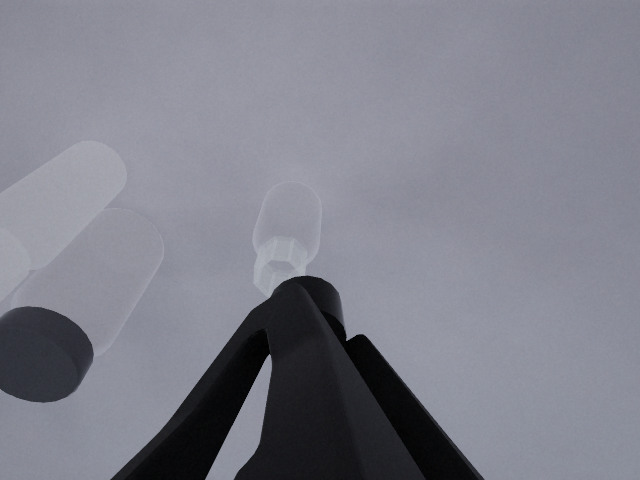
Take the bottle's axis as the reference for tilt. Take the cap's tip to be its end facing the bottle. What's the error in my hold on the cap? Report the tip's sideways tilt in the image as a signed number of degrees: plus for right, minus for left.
-4°
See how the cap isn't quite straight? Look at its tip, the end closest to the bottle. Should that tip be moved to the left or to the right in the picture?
Right
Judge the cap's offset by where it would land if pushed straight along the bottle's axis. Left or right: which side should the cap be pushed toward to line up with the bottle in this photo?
left
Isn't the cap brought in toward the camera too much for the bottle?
No
